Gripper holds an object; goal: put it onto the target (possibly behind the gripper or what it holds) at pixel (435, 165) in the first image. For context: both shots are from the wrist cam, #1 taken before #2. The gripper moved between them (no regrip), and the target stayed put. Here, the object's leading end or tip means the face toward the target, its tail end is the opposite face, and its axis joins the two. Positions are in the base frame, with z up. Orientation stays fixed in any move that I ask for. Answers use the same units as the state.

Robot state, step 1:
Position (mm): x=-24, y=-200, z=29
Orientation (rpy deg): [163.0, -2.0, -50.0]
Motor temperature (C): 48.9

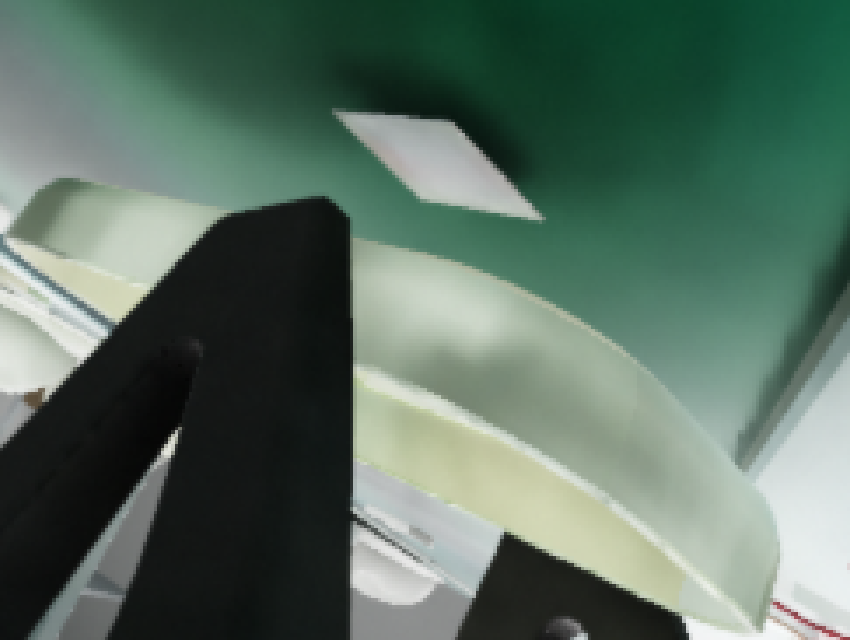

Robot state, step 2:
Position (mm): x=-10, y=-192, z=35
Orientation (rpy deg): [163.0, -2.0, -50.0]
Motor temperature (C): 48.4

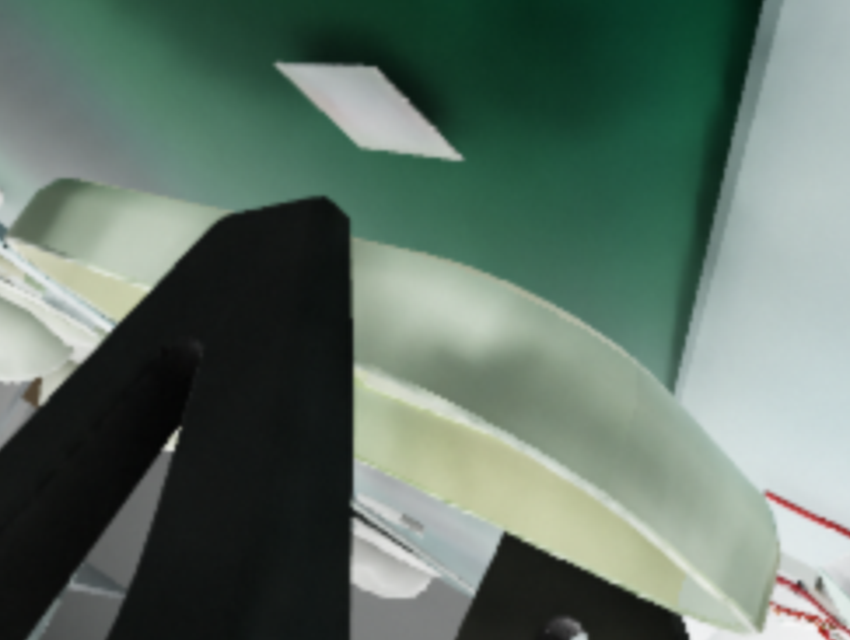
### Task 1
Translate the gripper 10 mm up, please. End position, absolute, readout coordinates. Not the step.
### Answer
x=-10, y=-192, z=45
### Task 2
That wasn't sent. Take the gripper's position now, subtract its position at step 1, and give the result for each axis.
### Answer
x=14, y=8, z=6
